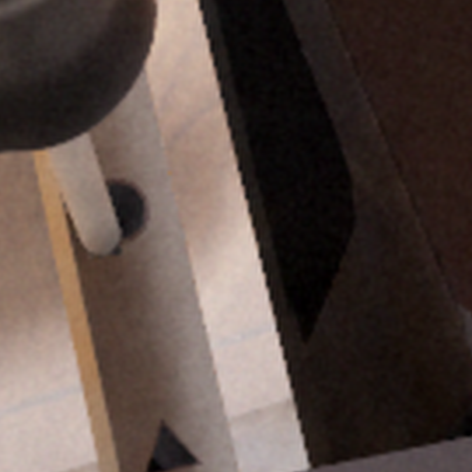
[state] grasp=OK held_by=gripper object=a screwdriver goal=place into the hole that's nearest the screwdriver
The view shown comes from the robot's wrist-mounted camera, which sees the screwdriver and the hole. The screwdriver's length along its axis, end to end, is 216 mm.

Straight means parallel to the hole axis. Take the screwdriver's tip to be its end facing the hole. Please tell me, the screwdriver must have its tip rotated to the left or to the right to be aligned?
To the left.
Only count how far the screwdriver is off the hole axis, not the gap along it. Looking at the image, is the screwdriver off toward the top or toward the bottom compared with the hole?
It's off toward the bottom of the image.
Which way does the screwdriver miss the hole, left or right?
left
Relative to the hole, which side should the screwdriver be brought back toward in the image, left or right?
Right
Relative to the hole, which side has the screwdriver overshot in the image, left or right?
Left
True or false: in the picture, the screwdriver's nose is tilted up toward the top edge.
True
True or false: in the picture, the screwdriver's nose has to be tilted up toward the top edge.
False
